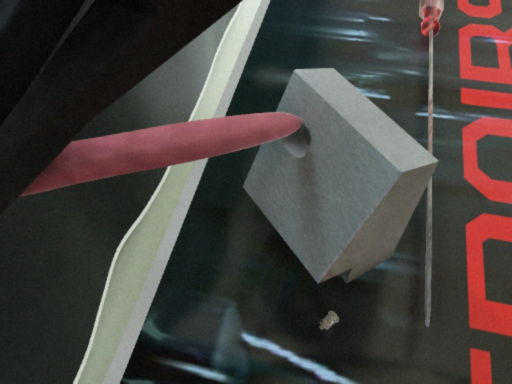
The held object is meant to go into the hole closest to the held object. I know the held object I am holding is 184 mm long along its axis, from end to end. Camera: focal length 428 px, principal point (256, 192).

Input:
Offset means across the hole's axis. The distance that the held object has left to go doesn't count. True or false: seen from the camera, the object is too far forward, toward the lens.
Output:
True

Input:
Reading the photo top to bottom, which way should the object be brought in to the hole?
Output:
Toward the bottom

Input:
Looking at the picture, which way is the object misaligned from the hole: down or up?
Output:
Up

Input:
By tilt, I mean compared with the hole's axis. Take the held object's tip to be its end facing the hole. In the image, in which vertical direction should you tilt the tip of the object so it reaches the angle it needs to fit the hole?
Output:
Down

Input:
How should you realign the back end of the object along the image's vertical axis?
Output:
Tilt it up

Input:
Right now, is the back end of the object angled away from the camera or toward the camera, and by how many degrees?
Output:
Away from the camera, 2 degrees

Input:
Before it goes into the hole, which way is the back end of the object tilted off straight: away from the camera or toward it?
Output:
The back end is tilted 2° away from the camera.
